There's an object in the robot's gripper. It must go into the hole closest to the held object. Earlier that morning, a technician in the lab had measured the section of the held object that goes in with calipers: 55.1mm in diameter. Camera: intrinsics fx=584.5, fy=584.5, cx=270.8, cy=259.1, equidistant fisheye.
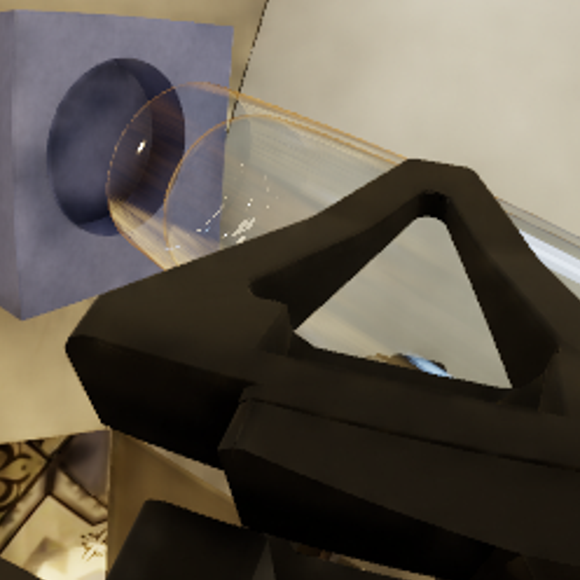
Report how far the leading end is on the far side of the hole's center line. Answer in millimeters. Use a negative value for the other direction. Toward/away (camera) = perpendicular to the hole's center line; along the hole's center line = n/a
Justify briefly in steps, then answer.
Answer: Leading end at (180, 167), hole at (122, 148)
Gap along the axis ≈ 21.3 mm
Pushed straight in, it lands at (135, 157)
Its miss has a component of 14.4 px farther from the camera
Scale that way ≈ 2.3 px/mm
Offset = 14.4 / 2.3 = 6.3 mm
Final answer: 6.3
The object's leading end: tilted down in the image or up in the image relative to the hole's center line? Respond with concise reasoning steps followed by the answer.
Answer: Leading end at (180, 167)
50 mm back along its center line: (303, 237)
If it were straight, that would be at (322, 201)
The difference has a component of 39.4 px down in the image
At about 3.97 px/mm, that's 39.4 / 3.97 = 9.9 mm
Its tail end leans asin(9.9 / 50) = 11° that way, so its leading end points up in the image
Final answer: Up
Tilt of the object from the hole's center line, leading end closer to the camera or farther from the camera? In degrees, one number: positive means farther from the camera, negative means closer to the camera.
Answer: 3
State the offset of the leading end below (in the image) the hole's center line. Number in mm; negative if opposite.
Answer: 2.0
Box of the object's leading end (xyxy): [104, 81, 245, 248]
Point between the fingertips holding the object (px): (429, 278)
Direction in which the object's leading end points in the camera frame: [-0.71, -0.45, 0.55]
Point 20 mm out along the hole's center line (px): (165, 157)
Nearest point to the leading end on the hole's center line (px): (168, 157)
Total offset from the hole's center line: 6.6 mm
